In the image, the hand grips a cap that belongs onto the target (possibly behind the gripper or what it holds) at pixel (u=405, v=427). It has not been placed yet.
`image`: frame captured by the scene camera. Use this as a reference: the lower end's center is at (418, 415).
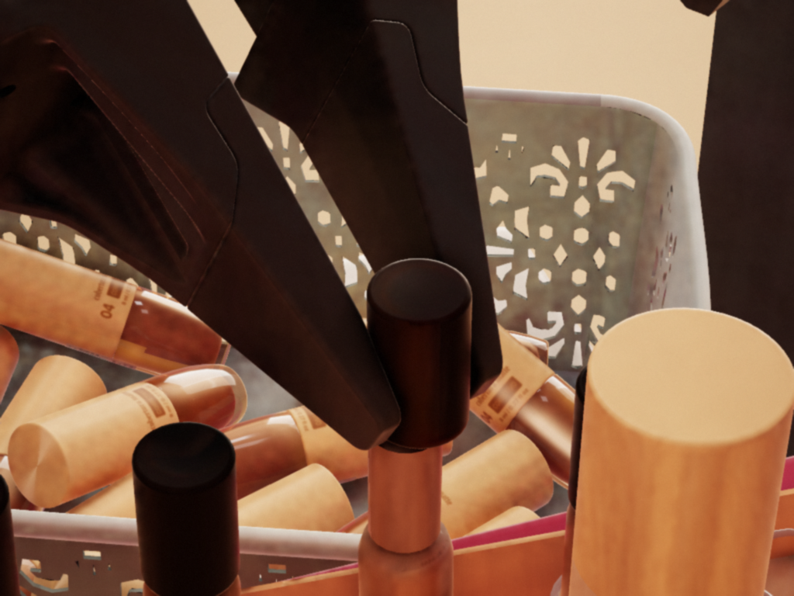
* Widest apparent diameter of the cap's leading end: 101 px
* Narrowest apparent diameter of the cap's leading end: 69 px
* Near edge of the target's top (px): (404, 453)

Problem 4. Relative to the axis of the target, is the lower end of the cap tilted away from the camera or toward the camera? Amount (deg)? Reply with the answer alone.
Away, 0.5 deg
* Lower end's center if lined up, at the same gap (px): (405, 423)
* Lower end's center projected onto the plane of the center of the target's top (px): (418, 420)
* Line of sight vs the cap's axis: 47.0 deg
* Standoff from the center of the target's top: 0.9 mm
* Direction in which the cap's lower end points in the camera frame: [-0.01, 0.77, 0.64]

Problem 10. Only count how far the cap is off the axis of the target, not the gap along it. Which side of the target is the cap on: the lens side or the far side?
the far side

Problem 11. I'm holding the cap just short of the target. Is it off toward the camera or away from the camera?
It's off away from the camera.
